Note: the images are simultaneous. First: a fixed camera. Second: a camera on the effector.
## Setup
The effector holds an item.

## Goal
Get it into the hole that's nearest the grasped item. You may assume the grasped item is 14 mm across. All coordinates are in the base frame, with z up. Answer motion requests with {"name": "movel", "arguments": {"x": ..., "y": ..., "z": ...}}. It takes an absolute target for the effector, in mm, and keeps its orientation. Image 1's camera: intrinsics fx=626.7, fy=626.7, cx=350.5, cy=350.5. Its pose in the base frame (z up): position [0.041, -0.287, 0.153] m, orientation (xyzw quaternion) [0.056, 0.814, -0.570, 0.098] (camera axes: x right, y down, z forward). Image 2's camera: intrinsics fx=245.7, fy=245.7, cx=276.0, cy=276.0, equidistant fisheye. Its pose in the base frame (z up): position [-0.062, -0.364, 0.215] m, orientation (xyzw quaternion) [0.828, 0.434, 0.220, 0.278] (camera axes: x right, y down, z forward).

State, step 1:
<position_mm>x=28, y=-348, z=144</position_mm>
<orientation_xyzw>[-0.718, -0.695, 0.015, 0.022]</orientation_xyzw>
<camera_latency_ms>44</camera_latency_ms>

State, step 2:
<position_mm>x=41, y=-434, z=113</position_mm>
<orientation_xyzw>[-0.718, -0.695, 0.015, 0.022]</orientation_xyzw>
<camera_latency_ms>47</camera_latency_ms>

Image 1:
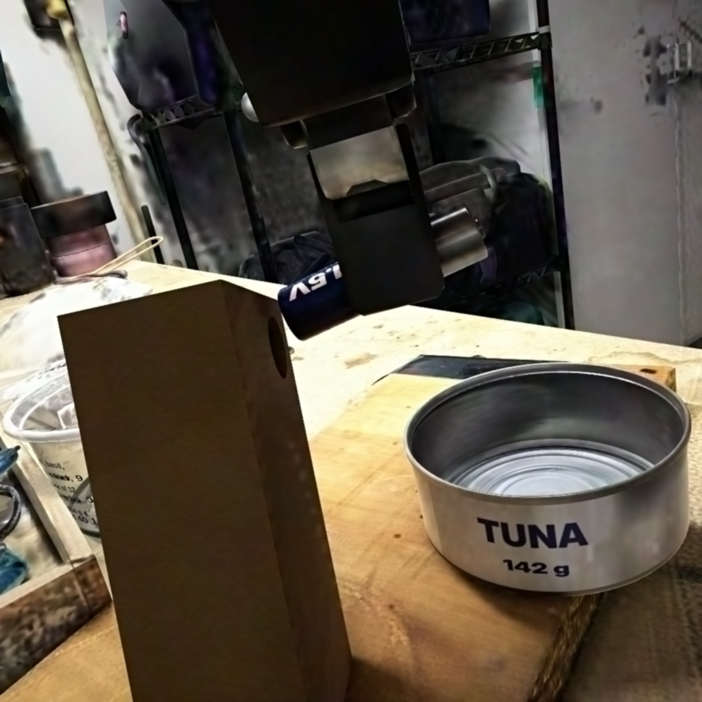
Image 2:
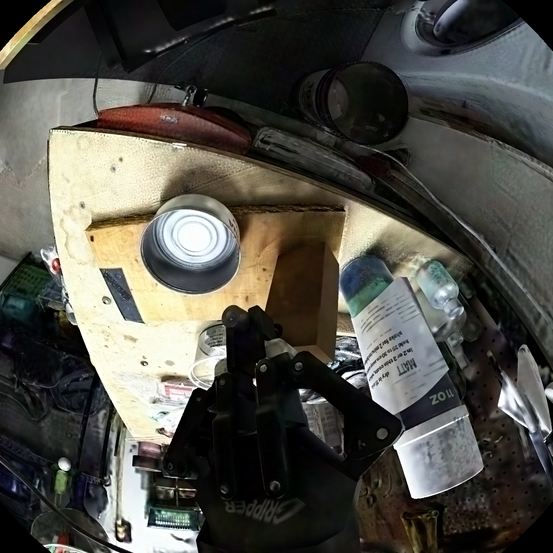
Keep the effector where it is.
{"name": "movel", "arguments": {"x": 41, "y": -434, "z": 113}}
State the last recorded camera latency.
47 ms
